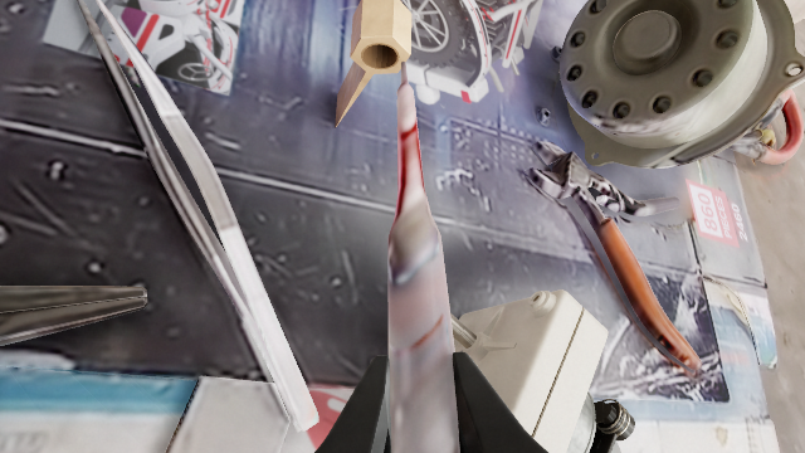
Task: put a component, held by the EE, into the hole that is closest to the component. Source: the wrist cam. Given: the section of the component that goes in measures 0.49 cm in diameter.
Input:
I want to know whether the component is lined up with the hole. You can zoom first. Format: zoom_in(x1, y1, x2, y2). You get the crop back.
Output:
zoom_in(340, 0, 470, 130)
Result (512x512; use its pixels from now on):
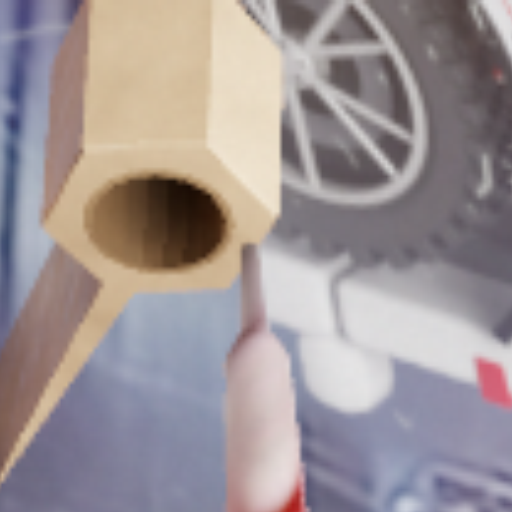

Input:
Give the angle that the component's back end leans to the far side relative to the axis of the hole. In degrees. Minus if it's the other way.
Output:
-5

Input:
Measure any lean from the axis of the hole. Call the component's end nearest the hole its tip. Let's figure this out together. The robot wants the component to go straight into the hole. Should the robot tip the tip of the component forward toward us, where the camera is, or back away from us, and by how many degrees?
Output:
Forward toward us, 5 degrees.

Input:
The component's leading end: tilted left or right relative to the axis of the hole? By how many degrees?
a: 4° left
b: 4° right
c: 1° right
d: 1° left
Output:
a

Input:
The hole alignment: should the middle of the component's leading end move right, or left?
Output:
left

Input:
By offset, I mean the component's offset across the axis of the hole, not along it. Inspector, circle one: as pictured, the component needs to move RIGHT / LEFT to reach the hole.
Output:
Left

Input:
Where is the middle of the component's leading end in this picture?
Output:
[249, 247]

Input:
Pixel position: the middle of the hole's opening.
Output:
[158, 223]

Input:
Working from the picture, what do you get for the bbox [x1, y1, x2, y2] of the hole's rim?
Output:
[91, 175, 225, 268]

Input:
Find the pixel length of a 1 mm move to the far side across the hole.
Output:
8.8

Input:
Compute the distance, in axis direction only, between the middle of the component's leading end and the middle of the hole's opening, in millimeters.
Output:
2.2

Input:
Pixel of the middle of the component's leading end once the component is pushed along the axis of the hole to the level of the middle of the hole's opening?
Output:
[249, 224]

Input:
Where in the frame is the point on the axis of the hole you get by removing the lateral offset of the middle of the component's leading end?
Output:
[157, 246]
